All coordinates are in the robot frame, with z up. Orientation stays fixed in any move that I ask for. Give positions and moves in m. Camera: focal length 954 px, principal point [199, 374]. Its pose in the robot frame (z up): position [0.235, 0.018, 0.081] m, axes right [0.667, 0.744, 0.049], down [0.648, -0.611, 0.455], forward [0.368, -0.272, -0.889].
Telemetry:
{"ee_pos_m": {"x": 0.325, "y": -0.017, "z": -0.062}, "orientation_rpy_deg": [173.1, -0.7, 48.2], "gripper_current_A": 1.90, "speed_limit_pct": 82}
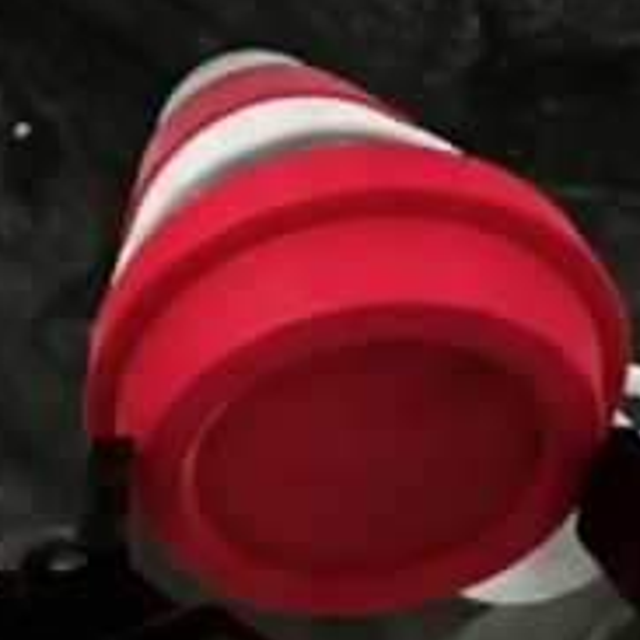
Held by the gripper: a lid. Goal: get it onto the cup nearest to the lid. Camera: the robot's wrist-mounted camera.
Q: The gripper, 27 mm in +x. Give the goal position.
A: {"x": 0.352, "y": -0.017, "z": -0.062}
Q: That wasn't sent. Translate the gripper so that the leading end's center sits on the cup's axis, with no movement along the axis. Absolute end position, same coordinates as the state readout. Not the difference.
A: {"x": 0.327, "y": -0.019, "z": -0.062}
